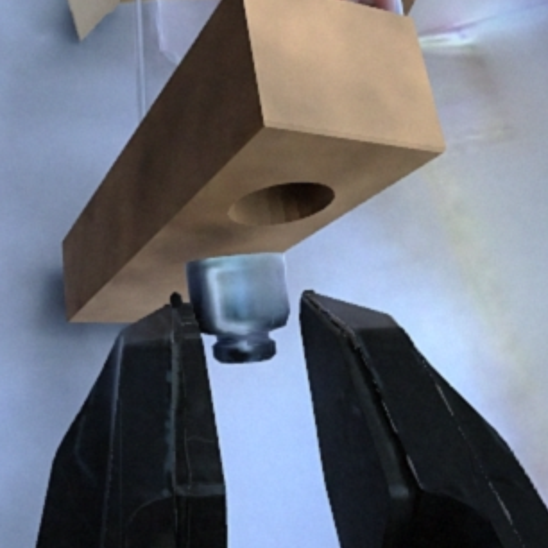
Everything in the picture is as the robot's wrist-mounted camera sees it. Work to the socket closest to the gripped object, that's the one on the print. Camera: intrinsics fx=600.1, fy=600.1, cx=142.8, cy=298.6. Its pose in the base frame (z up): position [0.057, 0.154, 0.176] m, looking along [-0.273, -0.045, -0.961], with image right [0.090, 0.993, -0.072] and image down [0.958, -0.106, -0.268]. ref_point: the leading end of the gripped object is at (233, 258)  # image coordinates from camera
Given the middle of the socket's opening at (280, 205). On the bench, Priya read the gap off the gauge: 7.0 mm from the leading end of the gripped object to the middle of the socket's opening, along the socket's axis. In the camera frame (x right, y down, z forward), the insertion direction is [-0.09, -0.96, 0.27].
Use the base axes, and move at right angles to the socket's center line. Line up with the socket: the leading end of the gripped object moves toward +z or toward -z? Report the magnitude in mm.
5 mm +z
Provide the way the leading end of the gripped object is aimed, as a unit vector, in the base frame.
[-0.97, 0.00, 0.25]
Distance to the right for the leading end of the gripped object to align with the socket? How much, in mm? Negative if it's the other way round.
9
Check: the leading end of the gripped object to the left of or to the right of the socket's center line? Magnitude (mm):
9 mm left
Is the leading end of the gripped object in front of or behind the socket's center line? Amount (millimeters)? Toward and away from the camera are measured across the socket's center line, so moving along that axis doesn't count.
3 mm behind
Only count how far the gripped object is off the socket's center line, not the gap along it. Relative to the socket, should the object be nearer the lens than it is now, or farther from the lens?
Nearer
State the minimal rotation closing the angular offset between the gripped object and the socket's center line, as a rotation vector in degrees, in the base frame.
[0, -15, 0]
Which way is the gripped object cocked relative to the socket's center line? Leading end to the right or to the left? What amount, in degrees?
2 deg right
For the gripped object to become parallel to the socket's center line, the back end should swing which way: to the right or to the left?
Right
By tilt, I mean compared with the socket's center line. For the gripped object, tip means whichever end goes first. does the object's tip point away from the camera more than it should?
no
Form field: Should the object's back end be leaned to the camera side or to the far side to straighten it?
The back end should be leaned 14° to the camera side.
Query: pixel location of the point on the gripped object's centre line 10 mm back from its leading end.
(239, 314)
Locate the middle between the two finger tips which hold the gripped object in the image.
(240, 307)
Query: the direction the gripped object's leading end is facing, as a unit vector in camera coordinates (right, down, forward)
[-0.10, -0.99, 0.02]
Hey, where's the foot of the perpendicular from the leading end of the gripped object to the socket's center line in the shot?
(287, 243)
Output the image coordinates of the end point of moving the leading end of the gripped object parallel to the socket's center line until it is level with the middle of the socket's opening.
(228, 222)
